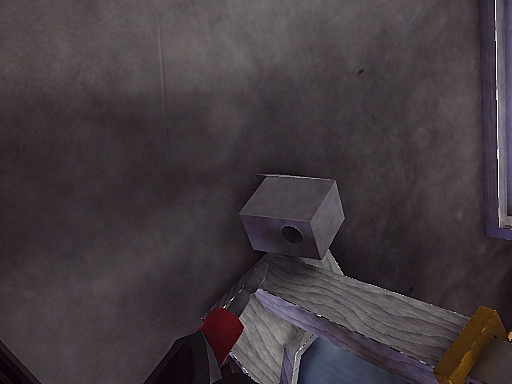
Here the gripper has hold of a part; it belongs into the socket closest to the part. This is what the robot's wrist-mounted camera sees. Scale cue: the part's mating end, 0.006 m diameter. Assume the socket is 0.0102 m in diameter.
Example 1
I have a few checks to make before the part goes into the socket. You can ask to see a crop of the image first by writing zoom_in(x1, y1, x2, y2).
zoom_in(220, 210, 340, 330)
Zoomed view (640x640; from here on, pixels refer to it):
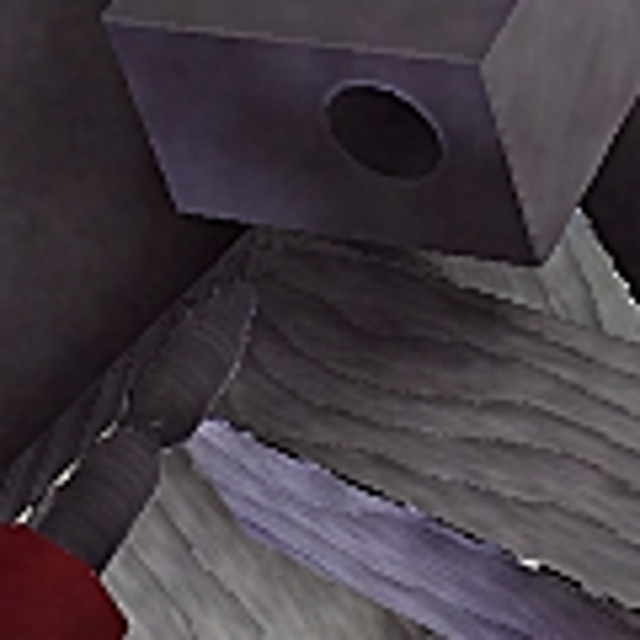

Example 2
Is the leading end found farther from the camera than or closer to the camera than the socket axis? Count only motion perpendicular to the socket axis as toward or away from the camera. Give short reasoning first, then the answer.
Leading end at (244, 289), socket at (383, 133)
Gap along the axis ≈ 15.0 mm
Pushed straight in, it lands at (324, 163)
Its miss has a component of 57.7 px farther from the camera
Scale that way ≈ 7.41 px/mm
Offset = 57.7 / 7.41 = 7.8 mm
So: Farther

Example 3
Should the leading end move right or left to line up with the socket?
Right
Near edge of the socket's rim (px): (404, 100)
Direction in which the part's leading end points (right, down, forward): [0.47, -0.58, 0.67]
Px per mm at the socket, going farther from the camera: 7.6
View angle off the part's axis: 54°
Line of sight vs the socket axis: 52°
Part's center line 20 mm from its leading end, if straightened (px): (125, 475)
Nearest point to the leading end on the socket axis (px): (303, 260)
